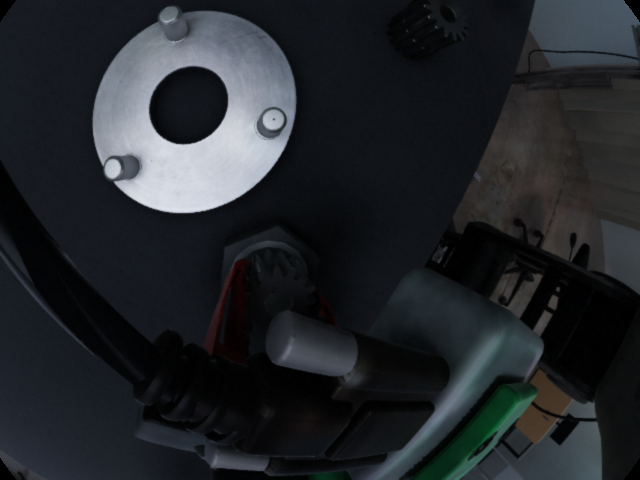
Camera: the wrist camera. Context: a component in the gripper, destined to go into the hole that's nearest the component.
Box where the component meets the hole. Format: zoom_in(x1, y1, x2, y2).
zoom_in(210, 190, 360, 340)
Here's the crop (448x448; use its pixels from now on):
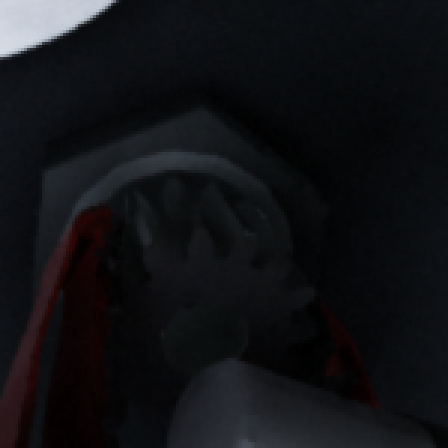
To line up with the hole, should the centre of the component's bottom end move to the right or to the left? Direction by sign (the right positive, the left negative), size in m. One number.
0.0003
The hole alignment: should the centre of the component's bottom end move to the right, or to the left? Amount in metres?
0.0003 m right
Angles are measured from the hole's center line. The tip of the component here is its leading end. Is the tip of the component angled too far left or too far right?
Too far left
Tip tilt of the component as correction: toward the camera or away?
As correction, the tip should be tilted 3° away from the camera.
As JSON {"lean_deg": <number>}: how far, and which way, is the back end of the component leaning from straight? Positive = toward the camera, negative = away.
{"lean_deg": -3}
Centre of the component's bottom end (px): (177, 276)
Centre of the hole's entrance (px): (176, 267)
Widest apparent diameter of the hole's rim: 201 px
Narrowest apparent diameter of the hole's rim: 183 px
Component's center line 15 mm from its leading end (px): (193, 311)
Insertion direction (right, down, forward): [-0.29, -0.28, 0.92]
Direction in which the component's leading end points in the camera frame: [-0.35, -0.30, 0.89]
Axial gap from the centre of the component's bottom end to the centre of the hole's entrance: 0.0088 m
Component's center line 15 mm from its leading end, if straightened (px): (187, 309)
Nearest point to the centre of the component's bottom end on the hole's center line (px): (182, 285)
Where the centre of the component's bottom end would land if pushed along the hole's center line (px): (173, 258)
